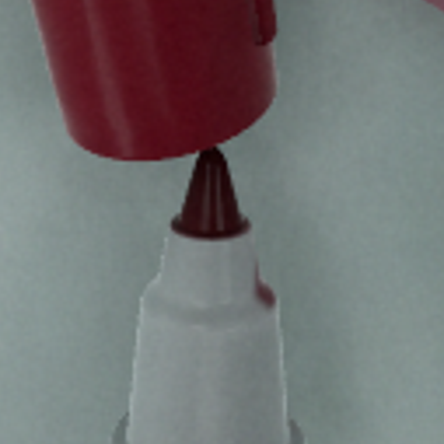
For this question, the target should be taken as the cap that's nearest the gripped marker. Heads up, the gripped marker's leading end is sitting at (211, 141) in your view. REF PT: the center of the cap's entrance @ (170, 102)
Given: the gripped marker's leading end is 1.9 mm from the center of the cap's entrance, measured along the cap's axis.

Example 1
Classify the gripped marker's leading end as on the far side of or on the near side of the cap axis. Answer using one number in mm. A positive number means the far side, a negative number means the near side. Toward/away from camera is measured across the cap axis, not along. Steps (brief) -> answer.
Leading end at (211, 141), cap at (170, 102)
Gap along the axis ≈ 1.9 mm
Pushed straight in, it lands at (207, 118)
Its miss has a component of 23.1 px to the near side
Scale that way ≈ 7.07 px/mm
Offset = 23.1 / 7.07 = 3.3 mm
=> -3.3

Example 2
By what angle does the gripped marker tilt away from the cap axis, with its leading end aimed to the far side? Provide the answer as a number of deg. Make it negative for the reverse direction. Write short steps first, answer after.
Leading end at (211, 141)
20 mm back along its center line: (208, 385)
If it were straight, that would be at (251, 352)
The difference has a component of 31.1 px to the near side
At about 8.13 px/mm, that's 31.1 / 8.13 = 3.8 mm
Its rear end leans asin(3.8 / 20) = 11° that way, so its leading end points to the far side
=> 11

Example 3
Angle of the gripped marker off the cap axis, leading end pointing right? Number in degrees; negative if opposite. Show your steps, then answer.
Leading end at (211, 141)
20 mm back along its center line: (208, 385)
If it were straight, that would be at (251, 352)
The difference has a component of 48.4 px left
At about 12.26 px/mm, that's 48.4 / 12.26 = 3.9 mm
Its rear end leans asin(3.9 / 20) = 11° that way, so its leading end points right
=> 11

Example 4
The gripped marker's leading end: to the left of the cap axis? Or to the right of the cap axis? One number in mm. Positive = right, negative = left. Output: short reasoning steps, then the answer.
Leading end at (211, 141), cap at (170, 102)
Gap along the axis ≈ 1.9 mm
Pushed straight in, it lands at (207, 118)
Its miss has a component of 32.4 px right
Scale that way ≈ 14.2 px/mm
Offset = 32.4 / 14.2 = 2.3 mm
=> 2.3
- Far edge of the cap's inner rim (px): (162, 58)
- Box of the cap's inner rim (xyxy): [77, 54, 264, 156]
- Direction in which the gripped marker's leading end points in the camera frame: [0.01, -0.84, -0.55]
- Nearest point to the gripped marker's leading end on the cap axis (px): (175, 125)
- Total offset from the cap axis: 4.0 mm
